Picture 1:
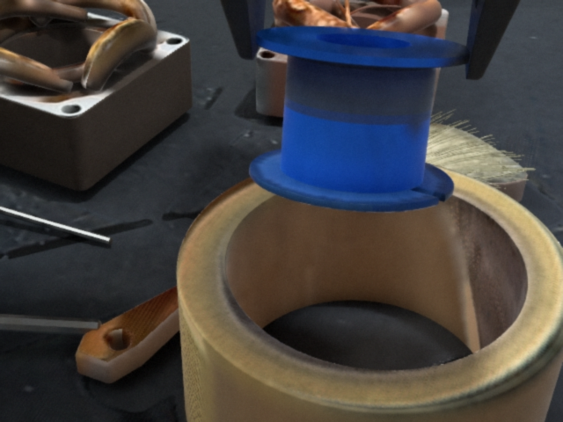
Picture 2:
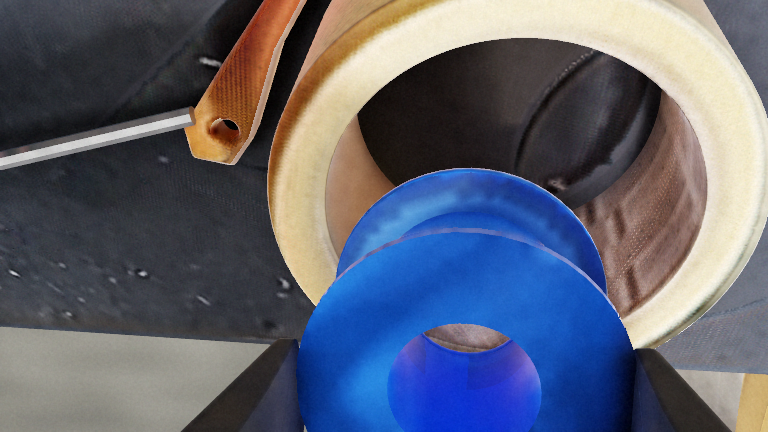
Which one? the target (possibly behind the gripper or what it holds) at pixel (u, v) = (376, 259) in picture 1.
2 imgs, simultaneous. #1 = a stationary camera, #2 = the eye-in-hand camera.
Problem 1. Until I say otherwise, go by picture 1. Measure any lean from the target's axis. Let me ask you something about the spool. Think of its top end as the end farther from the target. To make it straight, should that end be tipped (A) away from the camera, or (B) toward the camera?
B

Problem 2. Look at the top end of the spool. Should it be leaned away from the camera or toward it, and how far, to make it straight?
Toward the camera, 17 degrees

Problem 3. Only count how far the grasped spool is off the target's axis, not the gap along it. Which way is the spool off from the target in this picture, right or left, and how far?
Left, 8.5 mm

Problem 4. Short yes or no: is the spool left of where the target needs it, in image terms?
Yes
